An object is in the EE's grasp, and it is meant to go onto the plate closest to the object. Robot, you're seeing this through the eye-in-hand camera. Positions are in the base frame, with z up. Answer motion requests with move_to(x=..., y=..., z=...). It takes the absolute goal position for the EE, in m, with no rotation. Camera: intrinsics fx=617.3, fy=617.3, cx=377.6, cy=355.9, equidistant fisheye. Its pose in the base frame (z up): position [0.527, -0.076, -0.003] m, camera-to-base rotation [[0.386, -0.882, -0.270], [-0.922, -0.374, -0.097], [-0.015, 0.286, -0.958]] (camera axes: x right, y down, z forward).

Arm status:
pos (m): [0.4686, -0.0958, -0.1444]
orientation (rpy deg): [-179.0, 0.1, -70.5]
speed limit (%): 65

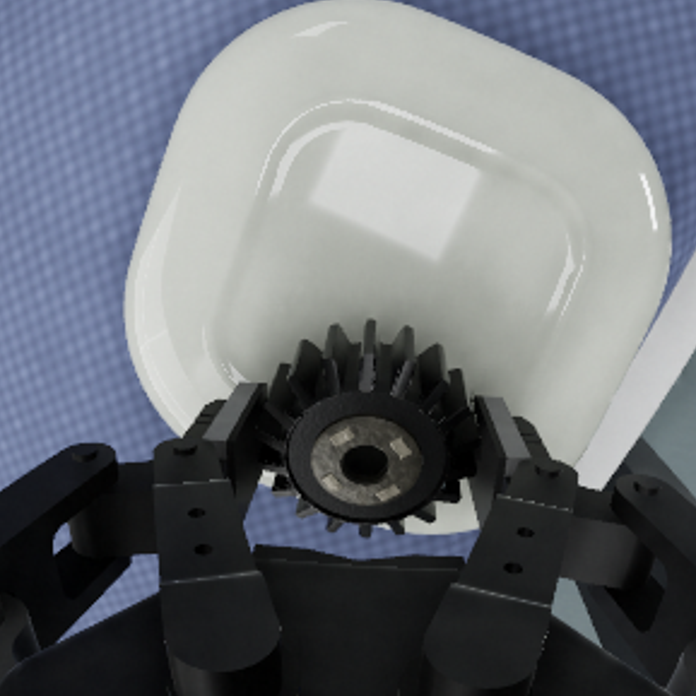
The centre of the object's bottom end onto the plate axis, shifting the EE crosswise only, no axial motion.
move_to(x=0.4975, y=-0.0917, z=-0.1444)
